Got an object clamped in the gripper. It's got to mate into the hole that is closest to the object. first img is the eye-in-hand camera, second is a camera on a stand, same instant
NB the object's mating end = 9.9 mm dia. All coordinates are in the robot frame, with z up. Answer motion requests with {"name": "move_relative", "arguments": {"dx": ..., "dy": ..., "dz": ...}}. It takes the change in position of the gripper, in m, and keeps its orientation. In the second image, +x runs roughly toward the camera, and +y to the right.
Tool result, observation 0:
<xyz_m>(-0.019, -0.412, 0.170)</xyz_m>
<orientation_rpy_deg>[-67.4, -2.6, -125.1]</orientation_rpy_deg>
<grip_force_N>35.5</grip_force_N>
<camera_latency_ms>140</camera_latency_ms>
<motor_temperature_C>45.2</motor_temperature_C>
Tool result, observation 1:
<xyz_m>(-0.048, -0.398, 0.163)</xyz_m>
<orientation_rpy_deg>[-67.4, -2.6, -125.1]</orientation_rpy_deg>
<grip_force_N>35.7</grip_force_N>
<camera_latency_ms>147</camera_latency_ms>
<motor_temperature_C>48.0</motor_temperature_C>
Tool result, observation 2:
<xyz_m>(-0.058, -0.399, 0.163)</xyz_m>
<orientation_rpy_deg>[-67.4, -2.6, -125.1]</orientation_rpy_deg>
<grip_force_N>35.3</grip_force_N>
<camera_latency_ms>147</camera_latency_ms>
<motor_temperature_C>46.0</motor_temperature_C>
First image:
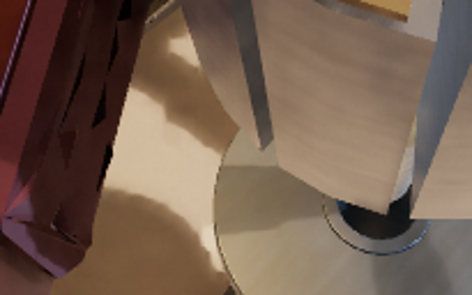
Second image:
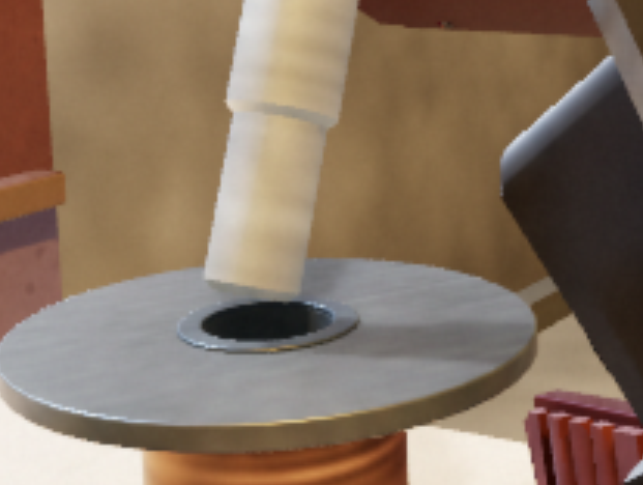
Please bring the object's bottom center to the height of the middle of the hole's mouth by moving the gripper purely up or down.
{"name": "move_relative", "arguments": {"dx": 0.000, "dy": 0.000, "dz": -0.003}}

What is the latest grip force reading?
35.3 N

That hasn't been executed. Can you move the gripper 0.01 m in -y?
{"name": "move_relative", "arguments": {"dx": 0.000, "dy": -0.010, "dz": 0.000}}

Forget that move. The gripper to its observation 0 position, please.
{"name": "move_relative", "arguments": {"dx": 0.039, "dy": -0.013, "dz": 0.007}}
